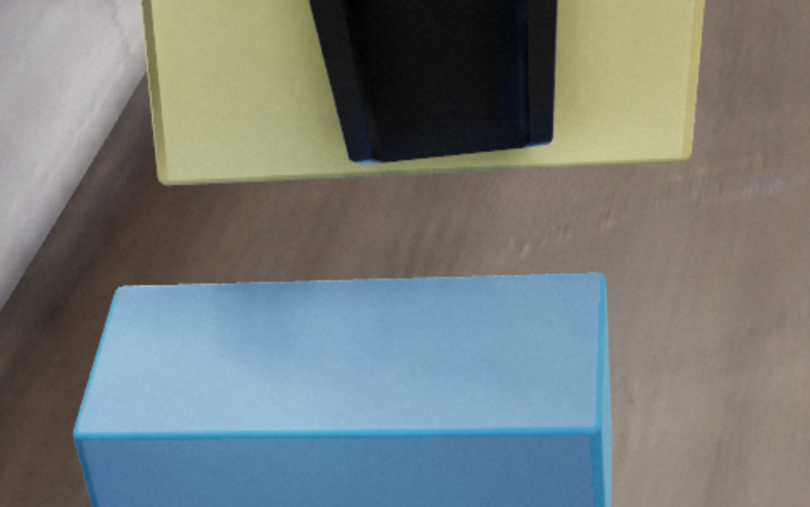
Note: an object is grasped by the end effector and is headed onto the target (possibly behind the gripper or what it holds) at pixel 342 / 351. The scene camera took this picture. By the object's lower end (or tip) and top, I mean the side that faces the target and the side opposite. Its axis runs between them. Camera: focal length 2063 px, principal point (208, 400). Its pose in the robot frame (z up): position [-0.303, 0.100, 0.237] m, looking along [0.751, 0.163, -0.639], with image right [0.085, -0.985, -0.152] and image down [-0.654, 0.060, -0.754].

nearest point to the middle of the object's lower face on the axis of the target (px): (326, 240)
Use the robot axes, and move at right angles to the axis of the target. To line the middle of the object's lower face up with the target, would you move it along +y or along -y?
+y
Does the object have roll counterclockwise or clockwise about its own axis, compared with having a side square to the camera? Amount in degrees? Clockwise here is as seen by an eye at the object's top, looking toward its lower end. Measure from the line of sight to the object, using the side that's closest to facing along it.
3.2° counterclockwise
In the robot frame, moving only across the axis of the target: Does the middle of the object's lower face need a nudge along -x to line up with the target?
yes
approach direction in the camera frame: [0.15, 0.75, 0.64]
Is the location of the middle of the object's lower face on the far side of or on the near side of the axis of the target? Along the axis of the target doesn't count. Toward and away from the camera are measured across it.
far side
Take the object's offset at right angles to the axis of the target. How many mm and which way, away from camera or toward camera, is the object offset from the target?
24 mm away from the camera.
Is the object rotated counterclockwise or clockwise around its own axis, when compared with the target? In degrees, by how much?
7.9° counterclockwise
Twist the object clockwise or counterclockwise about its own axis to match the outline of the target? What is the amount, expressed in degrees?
7.9° clockwise
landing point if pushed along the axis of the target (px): (427, 220)
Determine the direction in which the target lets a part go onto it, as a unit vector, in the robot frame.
[0.00, 0.00, -1.00]
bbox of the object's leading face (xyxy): [157, 37, 691, 189]
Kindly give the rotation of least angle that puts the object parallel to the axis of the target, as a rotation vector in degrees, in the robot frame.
[-5, 0, 0]
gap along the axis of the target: 16 mm
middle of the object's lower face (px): (415, 110)
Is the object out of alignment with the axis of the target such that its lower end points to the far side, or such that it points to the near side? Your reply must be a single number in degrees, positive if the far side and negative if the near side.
0.4
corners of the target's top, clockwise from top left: (114, 282), (608, 269), (605, 432), (66, 437)
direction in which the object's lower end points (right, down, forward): [0.07, 0.76, 0.65]
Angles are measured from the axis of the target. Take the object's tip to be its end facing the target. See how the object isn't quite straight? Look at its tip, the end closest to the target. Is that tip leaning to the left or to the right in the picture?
Left
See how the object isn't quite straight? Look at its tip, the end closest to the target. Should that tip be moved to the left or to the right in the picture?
Right
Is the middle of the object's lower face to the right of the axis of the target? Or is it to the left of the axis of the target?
right
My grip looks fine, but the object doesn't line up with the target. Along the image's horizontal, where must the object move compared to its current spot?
To the left of it.
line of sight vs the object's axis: 57.1°
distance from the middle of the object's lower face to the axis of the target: 27 mm
